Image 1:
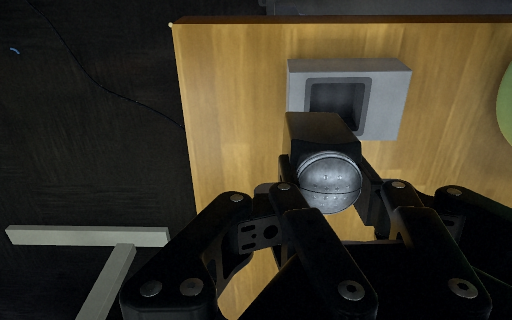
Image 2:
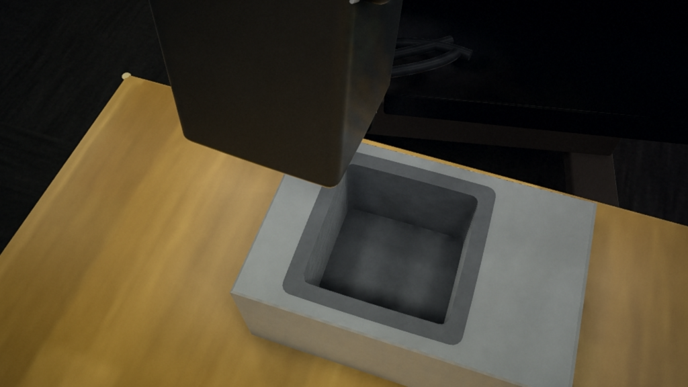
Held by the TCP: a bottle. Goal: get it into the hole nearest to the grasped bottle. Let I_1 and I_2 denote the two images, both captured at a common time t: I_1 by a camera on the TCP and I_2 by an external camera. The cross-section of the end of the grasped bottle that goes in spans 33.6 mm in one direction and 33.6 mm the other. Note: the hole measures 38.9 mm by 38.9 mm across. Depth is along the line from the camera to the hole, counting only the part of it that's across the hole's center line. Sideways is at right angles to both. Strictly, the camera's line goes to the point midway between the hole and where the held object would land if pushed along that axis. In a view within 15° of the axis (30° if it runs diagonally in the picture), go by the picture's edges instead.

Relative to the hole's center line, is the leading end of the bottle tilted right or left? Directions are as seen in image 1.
Left
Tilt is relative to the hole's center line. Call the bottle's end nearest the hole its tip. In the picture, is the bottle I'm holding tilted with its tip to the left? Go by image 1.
Yes
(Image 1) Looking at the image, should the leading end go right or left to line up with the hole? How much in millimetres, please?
22.8 mm right
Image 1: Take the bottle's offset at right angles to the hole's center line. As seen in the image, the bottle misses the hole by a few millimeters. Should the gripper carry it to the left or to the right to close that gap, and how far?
To the right, 22.8 mm
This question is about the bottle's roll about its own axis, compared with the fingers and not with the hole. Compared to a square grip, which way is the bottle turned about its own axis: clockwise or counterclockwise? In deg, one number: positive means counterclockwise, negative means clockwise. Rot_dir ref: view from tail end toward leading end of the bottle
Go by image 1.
-2
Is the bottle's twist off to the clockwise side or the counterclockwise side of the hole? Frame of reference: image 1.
clockwise
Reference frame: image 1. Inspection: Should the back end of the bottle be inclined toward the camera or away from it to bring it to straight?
The back end should be inclined 6° away from the camera.
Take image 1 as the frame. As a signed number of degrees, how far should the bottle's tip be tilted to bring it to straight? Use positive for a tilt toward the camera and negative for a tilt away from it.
+6°
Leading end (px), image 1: [309, 137]
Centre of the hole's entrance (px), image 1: [335, 108]
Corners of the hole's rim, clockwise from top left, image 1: [311, 83], [366, 82], [358, 131], [307, 131]
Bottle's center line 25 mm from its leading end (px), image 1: [315, 152]
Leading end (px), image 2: [291, 109]
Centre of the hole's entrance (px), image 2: [393, 237]
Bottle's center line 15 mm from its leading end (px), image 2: [289, 52]
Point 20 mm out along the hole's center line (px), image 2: [397, 200]
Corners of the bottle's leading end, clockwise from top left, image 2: [255, 41], [392, 82], [336, 194], [179, 140]
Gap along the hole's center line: 45.4 mm
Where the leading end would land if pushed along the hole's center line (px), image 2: [308, 214]
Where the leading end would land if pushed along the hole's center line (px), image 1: [303, 109]
